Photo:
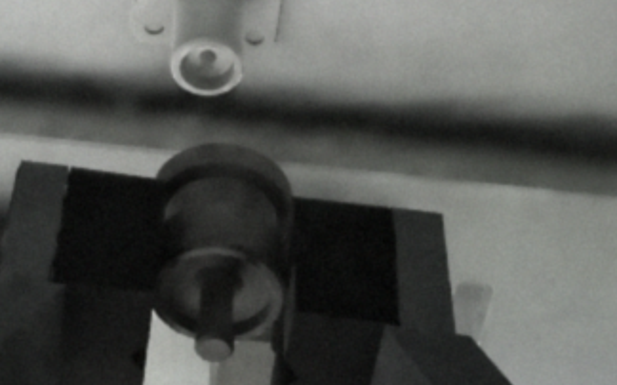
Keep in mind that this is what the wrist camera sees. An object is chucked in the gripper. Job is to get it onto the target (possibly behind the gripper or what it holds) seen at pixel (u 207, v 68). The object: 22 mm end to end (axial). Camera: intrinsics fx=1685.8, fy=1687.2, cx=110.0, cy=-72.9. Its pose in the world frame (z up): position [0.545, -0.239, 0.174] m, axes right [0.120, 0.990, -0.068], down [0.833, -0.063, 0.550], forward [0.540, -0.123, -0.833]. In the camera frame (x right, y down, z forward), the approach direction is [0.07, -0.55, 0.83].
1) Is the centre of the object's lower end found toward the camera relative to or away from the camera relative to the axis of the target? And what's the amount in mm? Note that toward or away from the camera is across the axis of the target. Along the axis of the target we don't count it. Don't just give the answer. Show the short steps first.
Leading end at (221, 194), target at (207, 68)
Gap along the axis ≈ 17.8 mm
Pushed straight on, it lands at (224, 87)
Its miss has a component of 18.6 px away from the camera
Scale that way ≈ 6.94 px/mm
Offset = 18.6 / 6.94 = 2.7 mm
=> Away, 2.7 mm
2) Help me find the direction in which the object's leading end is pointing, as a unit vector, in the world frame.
[0.02, 0.02, -1.00]
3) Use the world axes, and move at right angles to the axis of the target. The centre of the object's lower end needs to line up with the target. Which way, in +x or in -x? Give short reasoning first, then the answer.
Move right ≈ -2.0 mm, along [0.11, 0.99, 0.00]
Move away from the camera ≈ -2.7 mm, along [0.99, -0.11, 0.00]
x: -2.0 × 0.11 + -2.7 × 0.99 = -2.9 mm
=> -x
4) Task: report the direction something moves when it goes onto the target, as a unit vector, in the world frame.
[0.00, 0.00, -1.00]
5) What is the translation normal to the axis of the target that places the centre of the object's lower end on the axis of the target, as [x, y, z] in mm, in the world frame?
[-2.9, -1.7, 0.0]
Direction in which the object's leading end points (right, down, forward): [0.09, -0.54, 0.84]
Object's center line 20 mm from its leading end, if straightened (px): (219, 337)
